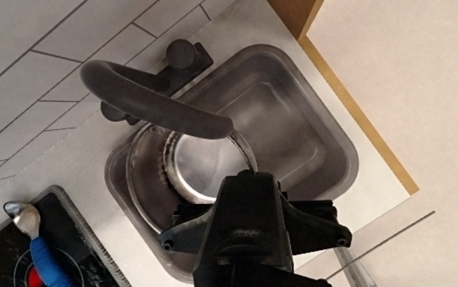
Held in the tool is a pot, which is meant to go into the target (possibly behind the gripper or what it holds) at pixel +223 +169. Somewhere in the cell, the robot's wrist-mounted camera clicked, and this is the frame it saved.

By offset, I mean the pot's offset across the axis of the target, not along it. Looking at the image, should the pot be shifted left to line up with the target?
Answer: No

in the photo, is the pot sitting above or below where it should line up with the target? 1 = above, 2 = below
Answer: 1

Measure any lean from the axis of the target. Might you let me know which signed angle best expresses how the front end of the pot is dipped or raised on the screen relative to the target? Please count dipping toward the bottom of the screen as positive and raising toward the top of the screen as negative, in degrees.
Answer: -10°

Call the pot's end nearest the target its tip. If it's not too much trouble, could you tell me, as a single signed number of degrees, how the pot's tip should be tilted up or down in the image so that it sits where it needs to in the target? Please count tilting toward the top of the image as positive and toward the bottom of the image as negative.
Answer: -10°

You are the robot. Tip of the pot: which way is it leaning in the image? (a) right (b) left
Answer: a

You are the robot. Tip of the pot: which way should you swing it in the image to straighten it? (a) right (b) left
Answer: b

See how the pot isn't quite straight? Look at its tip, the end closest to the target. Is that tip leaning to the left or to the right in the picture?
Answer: Right
